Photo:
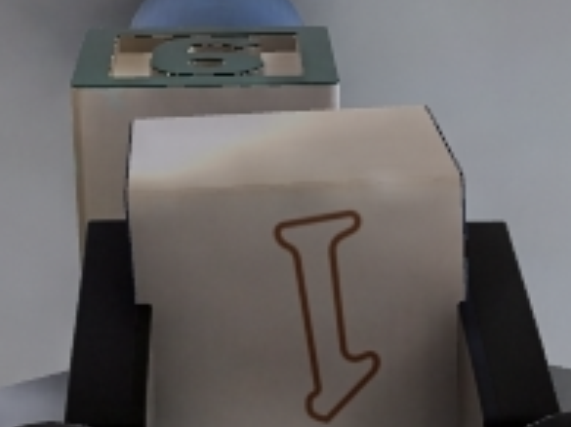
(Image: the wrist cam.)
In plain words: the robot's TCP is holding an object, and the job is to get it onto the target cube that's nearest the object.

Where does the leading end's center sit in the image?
(288, 249)
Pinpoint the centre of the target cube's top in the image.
(209, 214)
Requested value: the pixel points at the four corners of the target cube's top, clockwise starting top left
(68, 84), (340, 81), (342, 337), (82, 344)
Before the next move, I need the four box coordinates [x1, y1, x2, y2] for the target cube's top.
[68, 81, 342, 344]
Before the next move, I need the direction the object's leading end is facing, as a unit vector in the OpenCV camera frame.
[-0.13, -0.32, 0.94]
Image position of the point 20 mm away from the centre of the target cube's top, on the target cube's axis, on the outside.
(206, 270)
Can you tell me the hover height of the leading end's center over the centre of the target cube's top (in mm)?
16.1 mm
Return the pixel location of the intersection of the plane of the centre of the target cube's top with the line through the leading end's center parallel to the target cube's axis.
(284, 206)
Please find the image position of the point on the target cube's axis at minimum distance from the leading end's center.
(207, 258)
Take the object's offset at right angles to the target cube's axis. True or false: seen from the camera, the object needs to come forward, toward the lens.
False
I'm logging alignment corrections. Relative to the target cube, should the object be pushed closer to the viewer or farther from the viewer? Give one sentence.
It should be pushed farther from the viewer.
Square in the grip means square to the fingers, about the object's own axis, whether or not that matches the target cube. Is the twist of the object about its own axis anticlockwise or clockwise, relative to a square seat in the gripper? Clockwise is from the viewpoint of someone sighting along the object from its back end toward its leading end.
anticlockwise
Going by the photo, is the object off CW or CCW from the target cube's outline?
It's off 2° CCW.
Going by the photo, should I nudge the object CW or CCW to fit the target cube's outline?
Nudge it 2° CW.
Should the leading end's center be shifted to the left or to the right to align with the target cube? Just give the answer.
left
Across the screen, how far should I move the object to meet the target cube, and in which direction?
8.5 mm to the left
